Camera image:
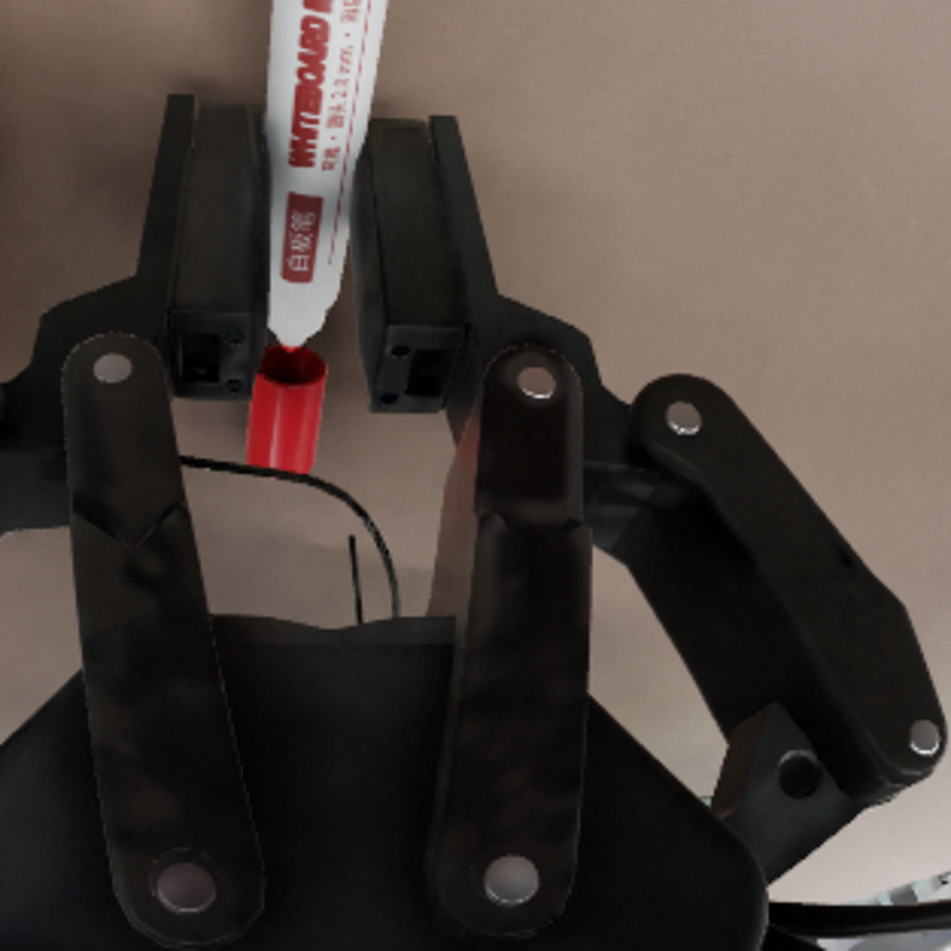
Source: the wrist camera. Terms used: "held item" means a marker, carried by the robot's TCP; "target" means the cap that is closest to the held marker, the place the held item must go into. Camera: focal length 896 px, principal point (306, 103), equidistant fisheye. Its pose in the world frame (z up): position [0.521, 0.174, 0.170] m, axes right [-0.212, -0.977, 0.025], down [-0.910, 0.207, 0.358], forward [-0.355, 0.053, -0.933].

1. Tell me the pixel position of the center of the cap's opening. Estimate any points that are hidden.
(290, 365)
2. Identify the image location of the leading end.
(290, 349)
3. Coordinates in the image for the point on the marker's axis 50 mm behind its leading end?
(307, 198)
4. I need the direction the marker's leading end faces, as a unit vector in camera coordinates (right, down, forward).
[-0.08, 0.74, 0.67]
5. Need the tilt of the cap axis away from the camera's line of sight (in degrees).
53°
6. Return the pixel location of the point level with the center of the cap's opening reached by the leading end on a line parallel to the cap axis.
(288, 366)
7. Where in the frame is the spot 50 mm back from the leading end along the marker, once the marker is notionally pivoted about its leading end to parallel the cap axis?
(312, 142)
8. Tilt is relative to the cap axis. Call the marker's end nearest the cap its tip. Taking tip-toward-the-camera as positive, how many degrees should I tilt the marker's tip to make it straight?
21 degrees
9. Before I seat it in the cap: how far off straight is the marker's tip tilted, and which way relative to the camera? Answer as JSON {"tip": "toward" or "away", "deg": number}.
{"tip": "away", "deg": 21}
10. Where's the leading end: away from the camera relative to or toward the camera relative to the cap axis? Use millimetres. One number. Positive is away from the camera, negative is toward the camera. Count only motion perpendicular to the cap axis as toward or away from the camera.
-1
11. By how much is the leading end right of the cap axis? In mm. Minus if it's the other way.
0
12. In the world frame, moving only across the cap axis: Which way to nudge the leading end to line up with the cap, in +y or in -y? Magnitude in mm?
0 mm
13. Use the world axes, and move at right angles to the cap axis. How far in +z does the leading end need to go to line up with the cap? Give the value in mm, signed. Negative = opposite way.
-1
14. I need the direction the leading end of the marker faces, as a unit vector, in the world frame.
[-0.90, 0.26, -0.36]
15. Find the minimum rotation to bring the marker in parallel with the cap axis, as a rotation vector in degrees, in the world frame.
[6, 20, -1]
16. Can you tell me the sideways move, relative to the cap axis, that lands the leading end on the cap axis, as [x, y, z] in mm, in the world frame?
[-0.1, -0.4, -0.6]
